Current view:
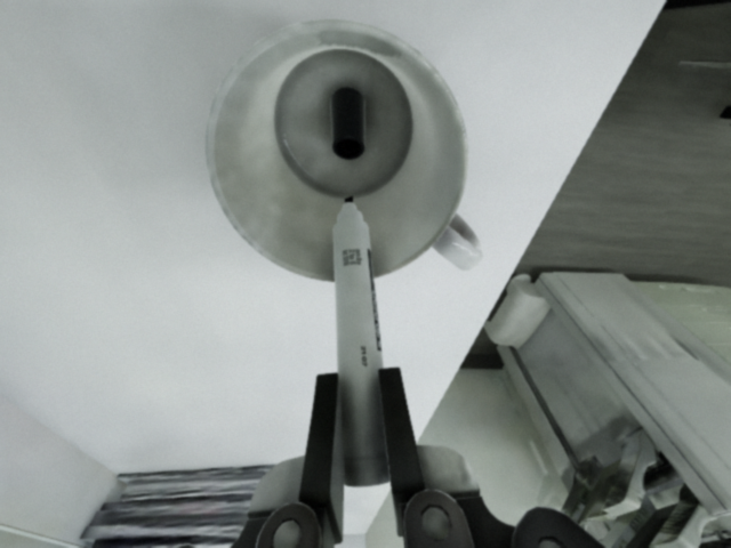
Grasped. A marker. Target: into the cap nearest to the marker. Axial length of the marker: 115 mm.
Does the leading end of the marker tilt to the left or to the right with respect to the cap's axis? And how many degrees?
3 deg left
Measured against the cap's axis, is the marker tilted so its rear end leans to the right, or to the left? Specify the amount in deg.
3 deg right
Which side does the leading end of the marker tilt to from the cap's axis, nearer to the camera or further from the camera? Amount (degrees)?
9 deg further
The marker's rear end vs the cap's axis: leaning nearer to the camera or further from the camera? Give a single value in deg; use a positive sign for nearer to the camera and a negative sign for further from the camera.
9
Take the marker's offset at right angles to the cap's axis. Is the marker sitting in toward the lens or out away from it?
out
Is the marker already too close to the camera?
No
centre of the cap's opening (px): (348, 148)
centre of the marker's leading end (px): (349, 197)
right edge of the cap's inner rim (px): (361, 148)
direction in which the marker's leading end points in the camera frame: [-0.08, -0.88, 0.47]
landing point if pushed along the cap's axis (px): (349, 154)
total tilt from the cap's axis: 9 deg
